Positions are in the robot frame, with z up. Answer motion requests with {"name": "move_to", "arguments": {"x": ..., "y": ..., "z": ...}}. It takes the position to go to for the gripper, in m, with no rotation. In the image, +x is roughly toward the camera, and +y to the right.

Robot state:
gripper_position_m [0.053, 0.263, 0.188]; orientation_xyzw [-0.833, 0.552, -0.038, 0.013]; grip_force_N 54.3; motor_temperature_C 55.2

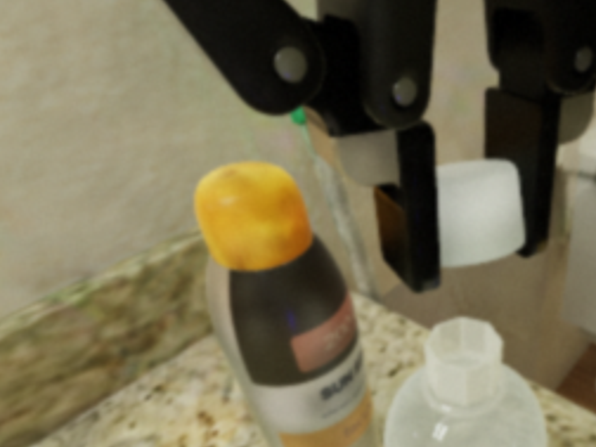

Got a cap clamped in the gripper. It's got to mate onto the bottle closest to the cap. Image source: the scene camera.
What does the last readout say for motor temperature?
55.2 C

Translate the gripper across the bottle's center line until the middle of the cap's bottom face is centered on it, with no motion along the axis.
{"name": "move_to", "arguments": {"x": 0.053, "y": 0.261, "z": 0.188}}

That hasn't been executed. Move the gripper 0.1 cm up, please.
{"name": "move_to", "arguments": {"x": 0.053, "y": 0.263, "z": 0.189}}
